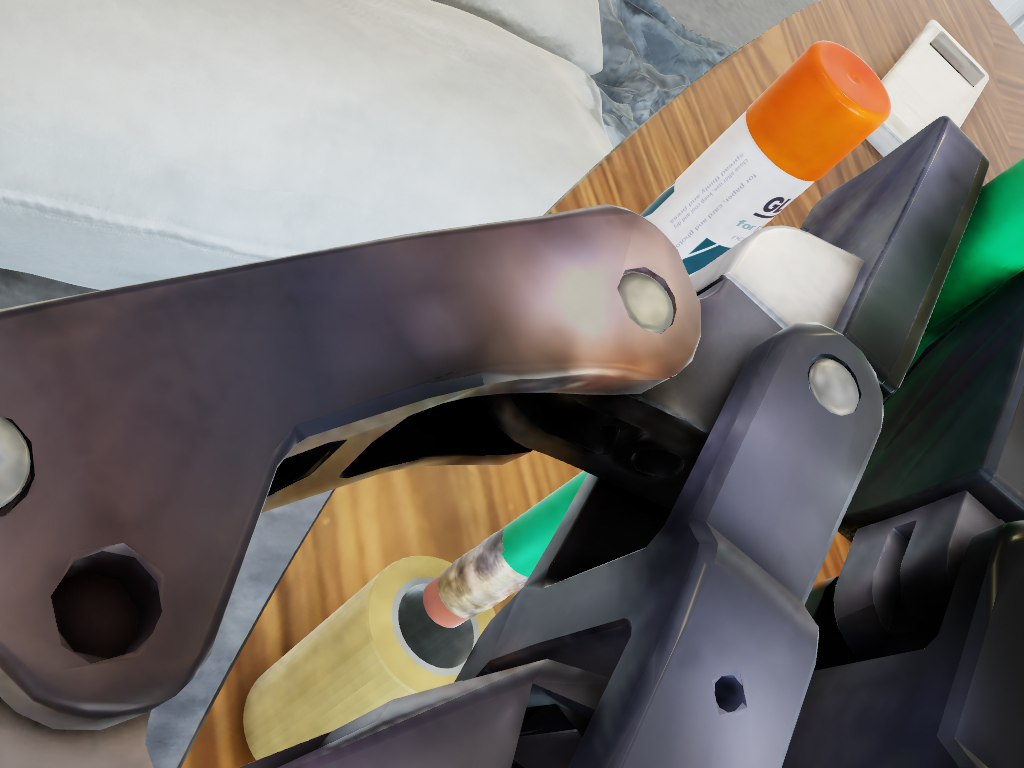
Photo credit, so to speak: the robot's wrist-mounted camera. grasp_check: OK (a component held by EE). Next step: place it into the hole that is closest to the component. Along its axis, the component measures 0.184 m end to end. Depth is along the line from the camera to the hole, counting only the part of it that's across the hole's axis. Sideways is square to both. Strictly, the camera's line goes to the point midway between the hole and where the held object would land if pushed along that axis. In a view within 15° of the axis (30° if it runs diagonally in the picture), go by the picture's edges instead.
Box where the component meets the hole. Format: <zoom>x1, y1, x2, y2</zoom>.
<zoom>350, 490, 550, 690</zoom>
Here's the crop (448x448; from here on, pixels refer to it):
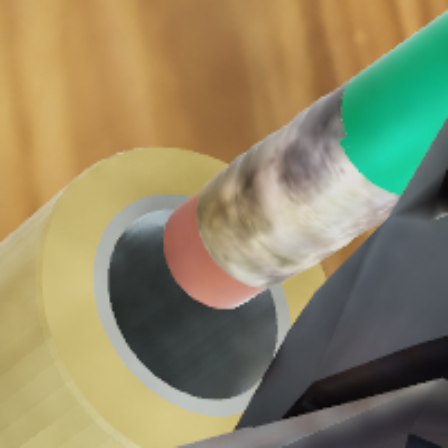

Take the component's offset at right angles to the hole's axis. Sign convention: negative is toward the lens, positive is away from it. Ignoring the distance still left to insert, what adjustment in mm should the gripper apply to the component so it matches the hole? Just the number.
-3

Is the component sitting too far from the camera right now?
Yes

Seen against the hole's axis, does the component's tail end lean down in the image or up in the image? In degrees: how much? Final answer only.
down, 1.4 deg
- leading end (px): (205, 258)
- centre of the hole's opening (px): (193, 303)
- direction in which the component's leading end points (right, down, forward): [-0.55, 0.48, 0.68]
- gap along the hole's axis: 1 mm
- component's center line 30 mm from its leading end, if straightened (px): (418, 96)
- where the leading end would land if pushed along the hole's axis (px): (198, 264)
